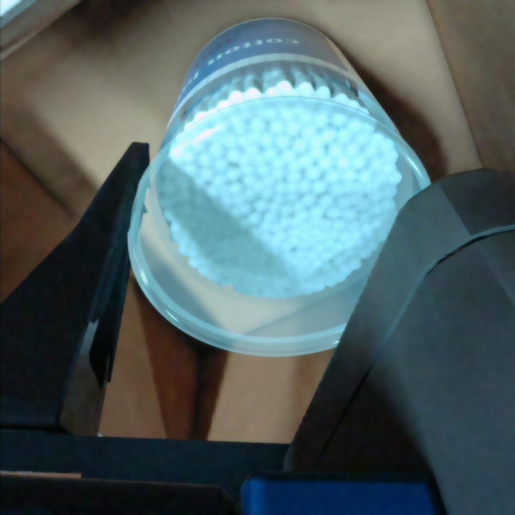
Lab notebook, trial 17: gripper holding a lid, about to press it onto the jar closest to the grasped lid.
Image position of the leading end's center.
(282, 243)
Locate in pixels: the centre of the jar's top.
(281, 205)
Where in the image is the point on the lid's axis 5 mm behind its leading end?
(283, 255)
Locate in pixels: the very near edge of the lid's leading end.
(263, 97)
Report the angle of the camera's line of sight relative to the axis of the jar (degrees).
29
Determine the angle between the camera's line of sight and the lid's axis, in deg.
38
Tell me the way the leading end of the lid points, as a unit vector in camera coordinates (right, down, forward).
[-0.03, -0.63, 0.77]
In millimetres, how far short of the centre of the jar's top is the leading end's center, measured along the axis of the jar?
14.6 mm
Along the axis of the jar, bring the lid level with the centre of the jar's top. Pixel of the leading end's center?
(279, 216)
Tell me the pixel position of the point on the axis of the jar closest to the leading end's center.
(284, 232)
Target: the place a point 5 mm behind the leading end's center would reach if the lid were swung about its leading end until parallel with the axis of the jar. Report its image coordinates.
(283, 253)
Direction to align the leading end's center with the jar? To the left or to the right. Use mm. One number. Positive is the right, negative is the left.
0.9
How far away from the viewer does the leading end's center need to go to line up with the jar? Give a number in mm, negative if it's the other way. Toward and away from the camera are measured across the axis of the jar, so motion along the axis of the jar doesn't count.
-3.3
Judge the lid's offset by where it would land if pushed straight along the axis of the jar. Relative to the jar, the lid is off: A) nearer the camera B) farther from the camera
B
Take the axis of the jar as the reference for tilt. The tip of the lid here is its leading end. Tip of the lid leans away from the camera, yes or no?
No
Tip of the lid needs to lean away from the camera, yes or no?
Yes
